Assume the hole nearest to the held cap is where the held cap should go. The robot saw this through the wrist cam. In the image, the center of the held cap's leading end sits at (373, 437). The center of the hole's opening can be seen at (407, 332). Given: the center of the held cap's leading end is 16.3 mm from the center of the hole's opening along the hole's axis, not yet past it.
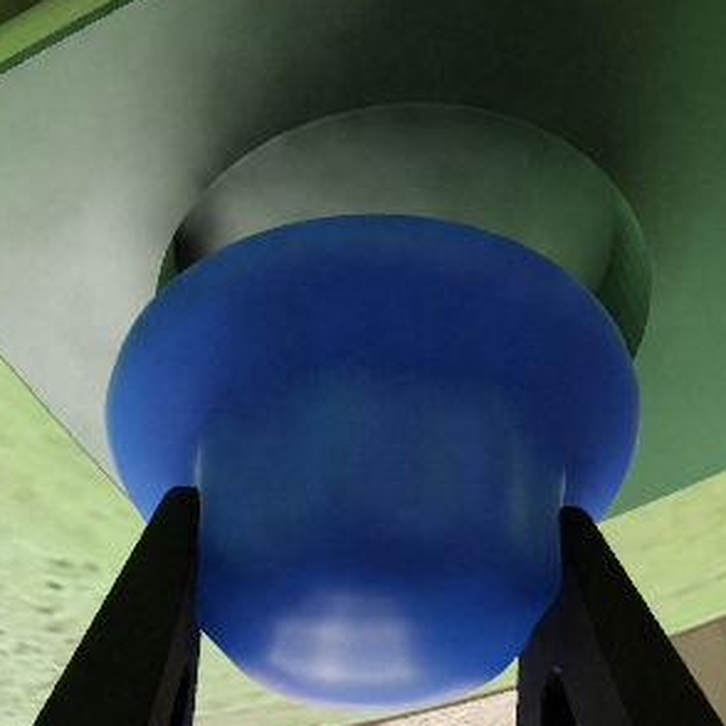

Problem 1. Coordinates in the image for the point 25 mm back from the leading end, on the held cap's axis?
(373, 636)

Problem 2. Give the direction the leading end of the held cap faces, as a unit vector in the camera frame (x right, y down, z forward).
[0.04, -0.45, 0.89]

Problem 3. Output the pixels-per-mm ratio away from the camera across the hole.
6.5

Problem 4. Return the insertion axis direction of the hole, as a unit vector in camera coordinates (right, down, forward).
[-0.01, -0.44, 0.90]

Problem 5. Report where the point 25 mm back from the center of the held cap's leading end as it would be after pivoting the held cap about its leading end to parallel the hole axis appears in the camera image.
(385, 635)

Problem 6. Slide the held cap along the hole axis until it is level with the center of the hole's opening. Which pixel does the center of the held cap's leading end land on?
(366, 340)

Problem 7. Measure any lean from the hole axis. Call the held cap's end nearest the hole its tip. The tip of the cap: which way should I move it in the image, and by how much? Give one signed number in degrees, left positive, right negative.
2°

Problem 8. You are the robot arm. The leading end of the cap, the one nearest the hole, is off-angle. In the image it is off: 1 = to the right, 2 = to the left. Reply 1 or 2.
1

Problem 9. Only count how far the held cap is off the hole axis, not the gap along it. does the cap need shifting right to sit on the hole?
yes

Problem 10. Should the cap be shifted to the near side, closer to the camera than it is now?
Yes
